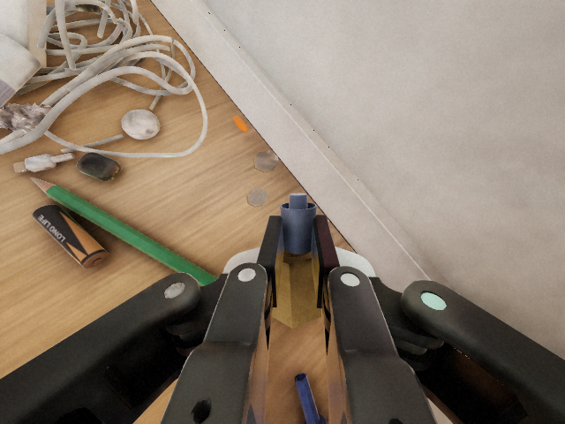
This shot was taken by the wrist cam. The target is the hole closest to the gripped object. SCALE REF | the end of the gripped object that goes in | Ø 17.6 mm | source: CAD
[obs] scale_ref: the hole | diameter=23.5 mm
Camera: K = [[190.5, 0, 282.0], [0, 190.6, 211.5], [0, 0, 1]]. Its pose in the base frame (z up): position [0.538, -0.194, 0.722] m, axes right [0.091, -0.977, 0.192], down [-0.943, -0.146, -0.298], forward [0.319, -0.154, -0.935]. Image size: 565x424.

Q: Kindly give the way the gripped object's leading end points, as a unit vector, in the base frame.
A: [-0.84, -0.20, -0.51]

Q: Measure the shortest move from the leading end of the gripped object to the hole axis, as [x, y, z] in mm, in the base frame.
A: [8.2, 1.0, -13.4]

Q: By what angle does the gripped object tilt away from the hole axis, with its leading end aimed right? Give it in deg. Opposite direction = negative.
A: -2

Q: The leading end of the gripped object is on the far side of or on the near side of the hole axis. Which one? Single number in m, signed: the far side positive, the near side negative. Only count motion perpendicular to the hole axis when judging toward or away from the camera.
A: -0.0153

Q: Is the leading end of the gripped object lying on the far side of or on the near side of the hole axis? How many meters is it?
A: 0.0153 m to the near side

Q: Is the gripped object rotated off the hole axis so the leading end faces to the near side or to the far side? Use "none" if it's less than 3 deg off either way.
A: none

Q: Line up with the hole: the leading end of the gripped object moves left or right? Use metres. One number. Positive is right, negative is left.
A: -0.0035
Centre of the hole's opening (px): [292, 247]
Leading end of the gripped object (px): [298, 248]
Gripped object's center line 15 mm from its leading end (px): [298, 220]
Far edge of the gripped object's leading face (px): [297, 242]
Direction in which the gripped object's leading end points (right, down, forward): [0.03, 0.97, 0.24]
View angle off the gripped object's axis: 66 deg
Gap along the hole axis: 0.0072 m
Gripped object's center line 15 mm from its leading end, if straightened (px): [297, 220]
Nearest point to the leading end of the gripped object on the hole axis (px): [291, 236]
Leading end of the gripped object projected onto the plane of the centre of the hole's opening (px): [298, 260]
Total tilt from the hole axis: 2 deg
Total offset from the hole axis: 0.0157 m
